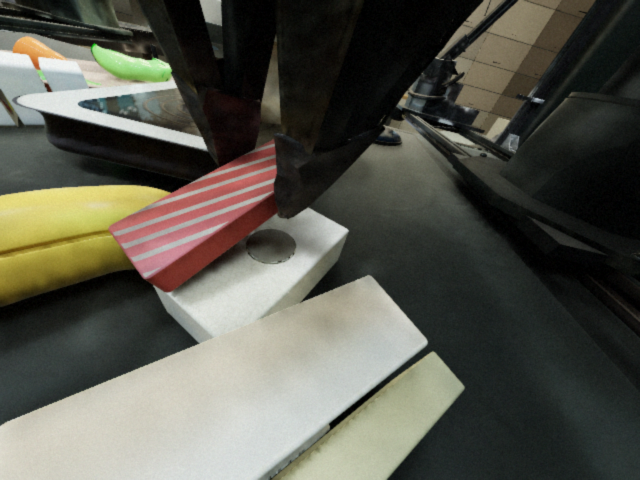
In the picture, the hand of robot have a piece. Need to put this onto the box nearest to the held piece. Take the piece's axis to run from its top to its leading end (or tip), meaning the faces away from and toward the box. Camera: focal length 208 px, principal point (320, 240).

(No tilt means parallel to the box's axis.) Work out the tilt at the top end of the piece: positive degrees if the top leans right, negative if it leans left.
-13.5°
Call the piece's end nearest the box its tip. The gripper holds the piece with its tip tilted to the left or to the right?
The tip is tilted to the right.
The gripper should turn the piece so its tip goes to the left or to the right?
So the tip goes to the left.
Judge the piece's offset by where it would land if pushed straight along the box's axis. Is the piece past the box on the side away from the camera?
Yes
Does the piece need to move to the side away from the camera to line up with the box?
No
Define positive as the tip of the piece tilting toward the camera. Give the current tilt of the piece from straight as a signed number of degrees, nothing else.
-10.9
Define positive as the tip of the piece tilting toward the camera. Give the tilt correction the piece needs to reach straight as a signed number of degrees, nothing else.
10.9
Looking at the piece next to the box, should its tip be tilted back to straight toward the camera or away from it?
Its tip should be tilted back toward the camera.
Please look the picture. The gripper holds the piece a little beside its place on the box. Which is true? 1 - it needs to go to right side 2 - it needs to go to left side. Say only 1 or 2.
1
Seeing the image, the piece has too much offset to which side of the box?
The left
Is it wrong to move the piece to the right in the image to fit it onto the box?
No
